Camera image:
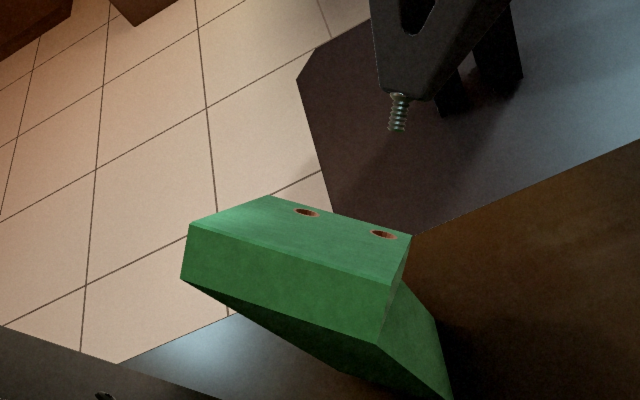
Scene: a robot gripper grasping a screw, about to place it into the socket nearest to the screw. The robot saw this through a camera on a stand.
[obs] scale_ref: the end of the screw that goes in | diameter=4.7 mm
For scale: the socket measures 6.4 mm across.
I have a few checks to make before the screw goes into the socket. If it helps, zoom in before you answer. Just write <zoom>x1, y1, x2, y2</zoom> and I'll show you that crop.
<zoom>280, 40, 500, 260</zoom>
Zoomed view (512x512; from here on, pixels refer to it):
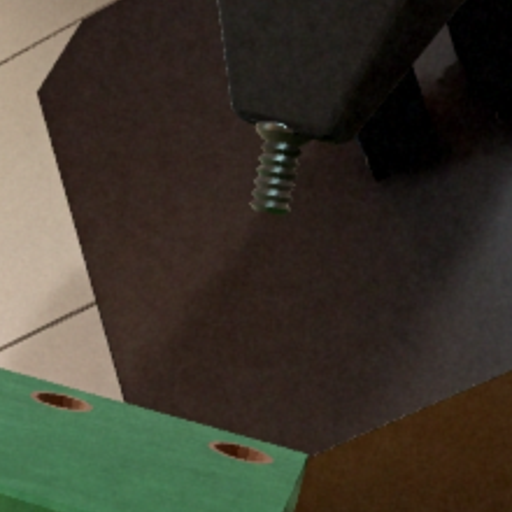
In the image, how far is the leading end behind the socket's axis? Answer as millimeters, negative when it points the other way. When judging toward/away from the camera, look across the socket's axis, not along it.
-2.0
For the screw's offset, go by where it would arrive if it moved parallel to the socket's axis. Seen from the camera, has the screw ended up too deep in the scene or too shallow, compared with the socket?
Too shallow
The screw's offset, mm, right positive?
-3.7 mm
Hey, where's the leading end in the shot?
(269, 212)
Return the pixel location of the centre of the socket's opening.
(240, 452)
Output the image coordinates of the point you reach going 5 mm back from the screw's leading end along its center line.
(277, 168)
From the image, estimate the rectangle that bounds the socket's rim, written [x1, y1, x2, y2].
[214, 443, 267, 461]
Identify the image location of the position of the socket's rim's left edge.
(214, 445)
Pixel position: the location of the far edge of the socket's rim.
(242, 446)
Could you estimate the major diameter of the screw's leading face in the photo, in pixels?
42
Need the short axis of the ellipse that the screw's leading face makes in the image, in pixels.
1
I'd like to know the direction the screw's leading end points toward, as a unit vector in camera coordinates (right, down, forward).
[-0.17, 0.97, 0.16]
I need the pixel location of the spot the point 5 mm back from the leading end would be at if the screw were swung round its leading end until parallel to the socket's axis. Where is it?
(280, 169)
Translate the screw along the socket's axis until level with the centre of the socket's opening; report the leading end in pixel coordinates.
(209, 448)
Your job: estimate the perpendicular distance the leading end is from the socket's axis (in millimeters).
4.2
